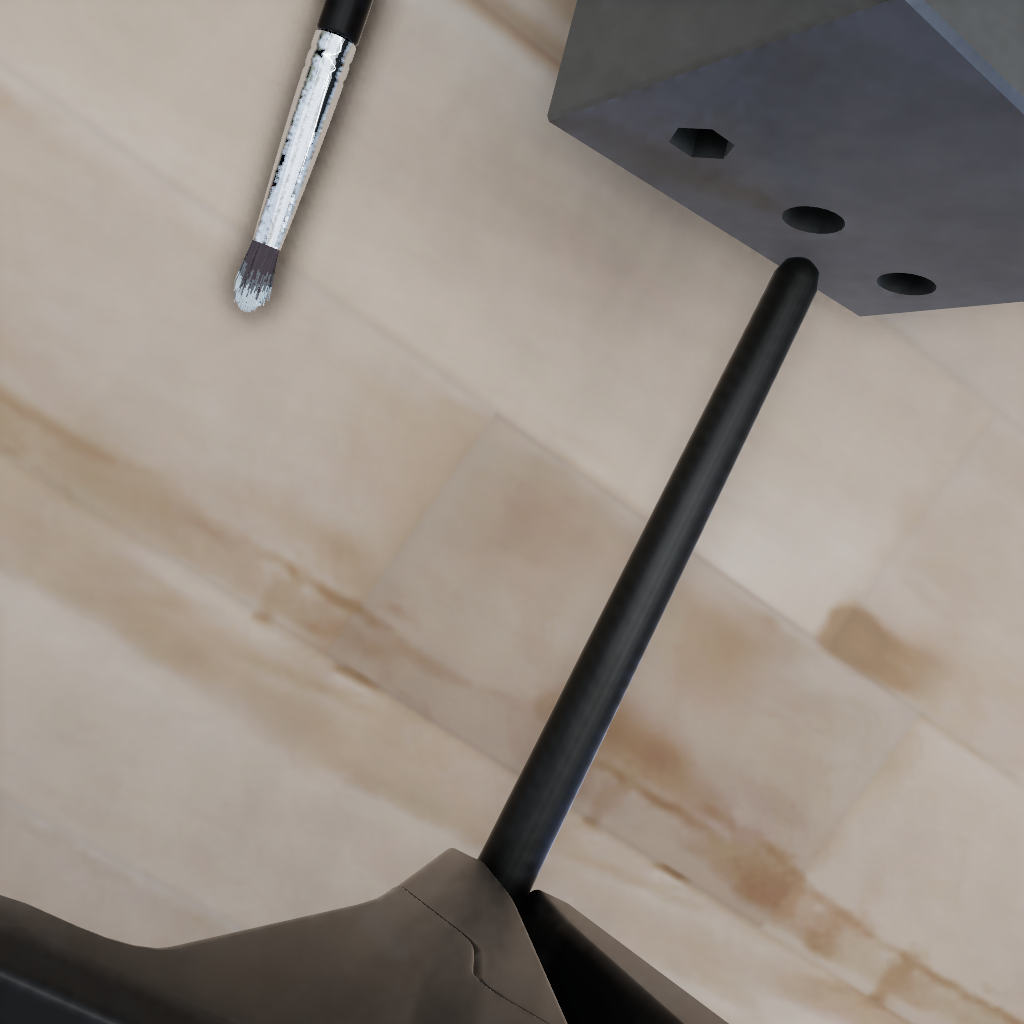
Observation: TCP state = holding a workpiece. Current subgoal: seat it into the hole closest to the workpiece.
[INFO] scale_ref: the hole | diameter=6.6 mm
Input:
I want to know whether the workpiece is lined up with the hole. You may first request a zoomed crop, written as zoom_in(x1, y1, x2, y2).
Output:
zoom_in(590, 120, 990, 520)
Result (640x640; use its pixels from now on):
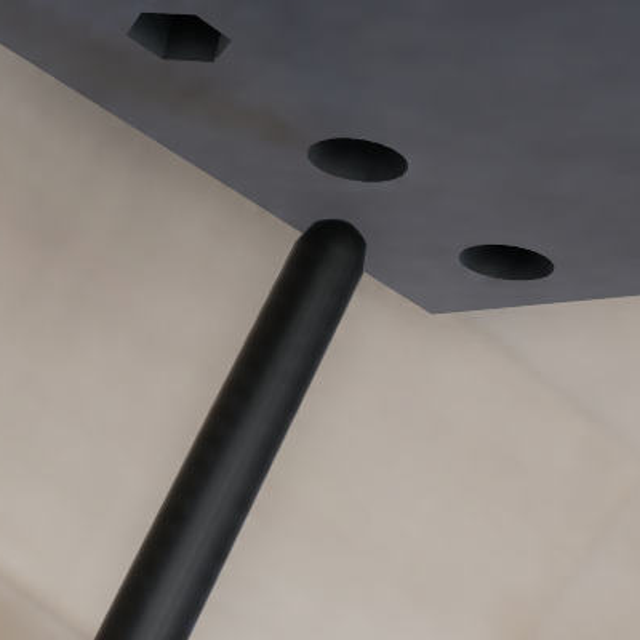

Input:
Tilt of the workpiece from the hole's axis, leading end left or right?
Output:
Right

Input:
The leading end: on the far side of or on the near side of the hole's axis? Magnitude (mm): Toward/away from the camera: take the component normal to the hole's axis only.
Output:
Near side, 0.1 mm

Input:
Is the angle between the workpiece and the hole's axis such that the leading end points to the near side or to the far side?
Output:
Far side

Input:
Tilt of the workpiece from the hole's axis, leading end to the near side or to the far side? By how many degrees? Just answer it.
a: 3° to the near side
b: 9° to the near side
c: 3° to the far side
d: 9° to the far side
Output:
c
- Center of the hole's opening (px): (357, 160)
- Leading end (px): (343, 226)
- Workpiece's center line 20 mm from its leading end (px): (213, 494)
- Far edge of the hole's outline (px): (352, 180)
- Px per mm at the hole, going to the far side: 6.3
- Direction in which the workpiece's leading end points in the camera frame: [0.45, -0.89, 0.10]
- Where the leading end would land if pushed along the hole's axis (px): (359, 160)
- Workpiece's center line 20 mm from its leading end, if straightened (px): (276, 518)
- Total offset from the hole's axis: 0.2 mm
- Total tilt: 13°
